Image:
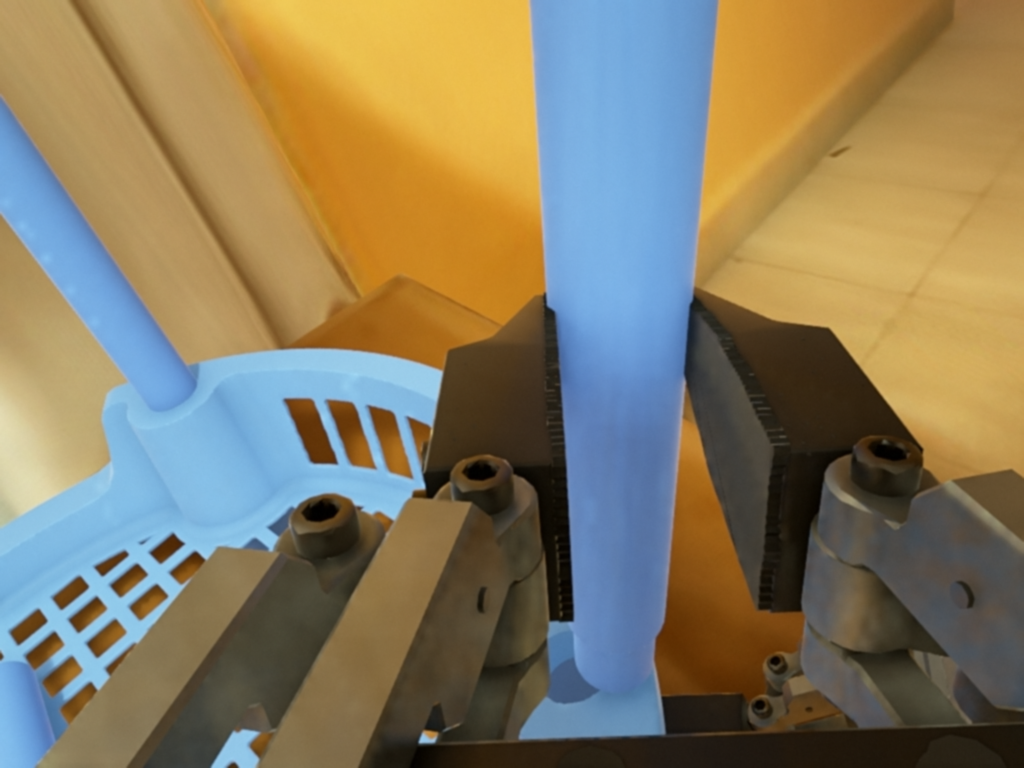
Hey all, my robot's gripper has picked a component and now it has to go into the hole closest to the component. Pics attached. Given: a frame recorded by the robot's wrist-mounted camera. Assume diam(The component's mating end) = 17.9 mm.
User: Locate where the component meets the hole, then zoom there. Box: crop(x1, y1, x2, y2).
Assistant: crop(420, 408, 780, 768)
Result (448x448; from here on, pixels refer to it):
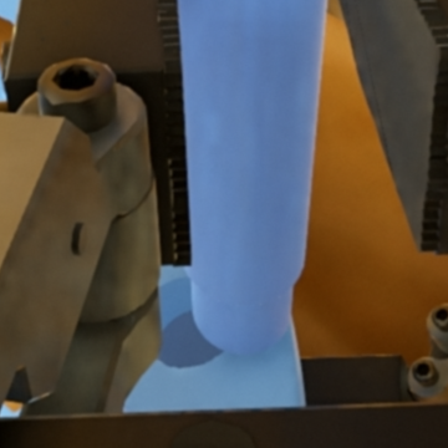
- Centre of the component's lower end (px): (241, 311)
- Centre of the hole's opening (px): (187, 320)
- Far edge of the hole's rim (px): (172, 279)
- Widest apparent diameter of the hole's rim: 99 px
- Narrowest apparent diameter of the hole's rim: 89 px
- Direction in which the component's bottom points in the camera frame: [0.08, 0.75, 0.66]
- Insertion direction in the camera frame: [0.26, 0.73, 0.63]
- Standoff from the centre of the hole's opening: 3 mm
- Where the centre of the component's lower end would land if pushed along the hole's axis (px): (244, 319)
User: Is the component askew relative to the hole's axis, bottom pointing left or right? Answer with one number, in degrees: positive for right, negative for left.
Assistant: -10
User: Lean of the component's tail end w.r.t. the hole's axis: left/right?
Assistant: Right
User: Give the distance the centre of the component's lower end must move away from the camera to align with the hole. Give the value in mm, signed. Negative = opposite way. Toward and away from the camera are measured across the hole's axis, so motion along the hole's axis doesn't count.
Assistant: 4
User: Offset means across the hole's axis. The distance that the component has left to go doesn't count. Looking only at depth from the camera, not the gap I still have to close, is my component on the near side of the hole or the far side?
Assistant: It's on the near side.
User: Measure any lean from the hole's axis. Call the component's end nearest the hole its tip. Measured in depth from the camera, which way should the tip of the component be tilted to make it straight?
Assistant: Toward the camera
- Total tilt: 11°
